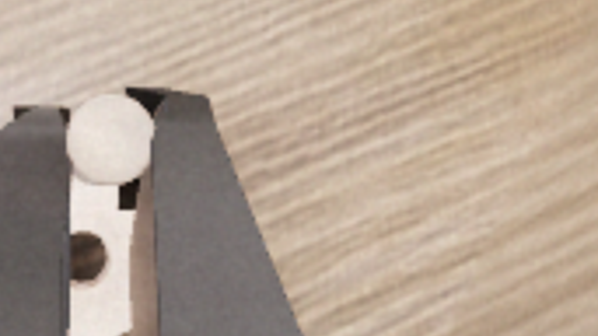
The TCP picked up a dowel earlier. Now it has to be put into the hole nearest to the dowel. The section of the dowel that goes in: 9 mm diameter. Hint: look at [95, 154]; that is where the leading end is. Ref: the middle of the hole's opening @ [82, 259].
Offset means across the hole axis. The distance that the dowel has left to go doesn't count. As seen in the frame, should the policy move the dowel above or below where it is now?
Below
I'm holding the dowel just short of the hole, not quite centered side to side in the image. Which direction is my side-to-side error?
Rightward.
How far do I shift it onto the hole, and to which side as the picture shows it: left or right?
1.3 mm to the left
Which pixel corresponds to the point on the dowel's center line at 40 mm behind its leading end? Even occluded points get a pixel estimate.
[104, 138]
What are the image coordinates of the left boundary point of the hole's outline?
[54, 259]
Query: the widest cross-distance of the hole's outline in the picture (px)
59 px
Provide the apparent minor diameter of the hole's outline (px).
56 px
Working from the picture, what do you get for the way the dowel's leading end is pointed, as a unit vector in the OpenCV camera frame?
[-0.08, 0.23, 0.97]
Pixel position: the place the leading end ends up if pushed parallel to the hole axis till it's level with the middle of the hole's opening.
[91, 165]
